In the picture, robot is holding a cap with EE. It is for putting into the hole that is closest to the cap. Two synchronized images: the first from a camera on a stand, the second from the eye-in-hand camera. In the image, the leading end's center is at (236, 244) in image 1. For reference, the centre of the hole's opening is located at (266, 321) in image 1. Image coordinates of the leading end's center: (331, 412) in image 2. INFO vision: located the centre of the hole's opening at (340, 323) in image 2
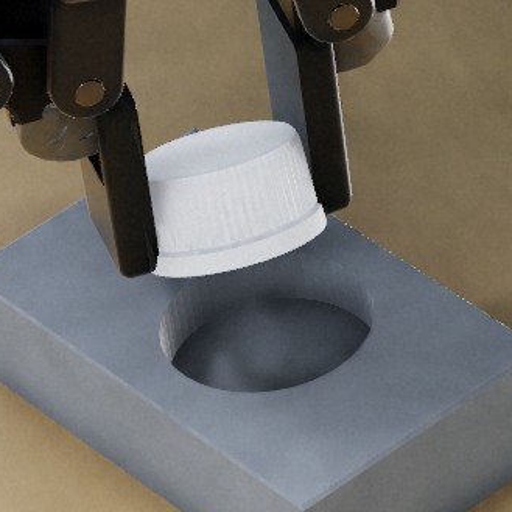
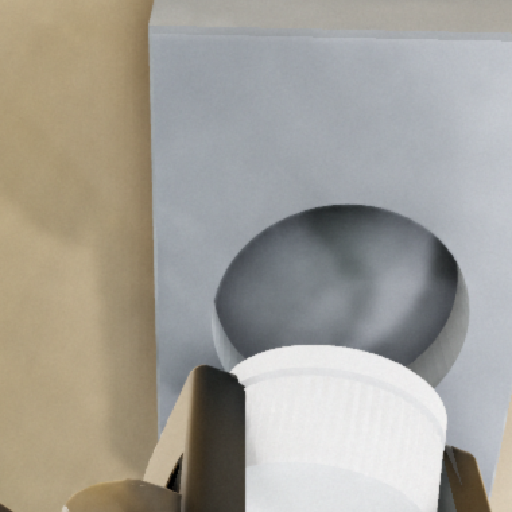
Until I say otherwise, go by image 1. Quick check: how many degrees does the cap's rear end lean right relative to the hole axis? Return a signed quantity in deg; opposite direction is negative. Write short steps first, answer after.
Leading end at (236, 244)
10 mm back along its center line: (222, 188)
If it were straight, that would be at (228, 198)
The difference has a component of 4.7 px left
At about 5.98 px/mm, that's 4.7 / 5.98 = 0.8 mm
Its rear end leans asin(0.8 / 10) = 5° that way, so its leading end points right
Answer: -5

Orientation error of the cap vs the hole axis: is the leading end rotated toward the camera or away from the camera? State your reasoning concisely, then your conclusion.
If it were straight, the cap would be seen about 51° from end-on
It's seen about 75° from end-on
Its rear end leans 75 - 51 = 24° away from the camera, so its leading end points toward the camera
Answer: toward

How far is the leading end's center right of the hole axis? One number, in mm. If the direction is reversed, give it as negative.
-2.8

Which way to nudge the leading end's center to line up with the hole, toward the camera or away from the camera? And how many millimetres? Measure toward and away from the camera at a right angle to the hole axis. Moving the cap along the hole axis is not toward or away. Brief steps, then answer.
Image 1: leading end at (236, 244), hole at (266, 321)
Image 2: leading end at (331, 412), hole at (340, 323)
Let g be the gap along the axis, d the offset away from image 1's camera, and s the offset to the right in image 1
s ≈ -2.8 mm
In image 1 it looks 13.5 mm out along the axis: 0.77 g + 0.63 d = 13.5
In image 2 it looks -3.0 mm across the axis (right is positive): -0.71 d - 0.7 s = -3.0
Solving: g = 11.8 mm, d = 7.0 mm
Answer: toward, 7.0 mm
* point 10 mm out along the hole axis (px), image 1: (258, 275)
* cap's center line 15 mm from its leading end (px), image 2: (317, 508)
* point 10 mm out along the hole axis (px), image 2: (345, 361)
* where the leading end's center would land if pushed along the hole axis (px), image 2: (325, 366)
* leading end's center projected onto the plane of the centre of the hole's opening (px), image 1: (245, 298)

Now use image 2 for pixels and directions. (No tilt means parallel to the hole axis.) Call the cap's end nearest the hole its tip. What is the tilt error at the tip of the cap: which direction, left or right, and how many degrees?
Right, 13°
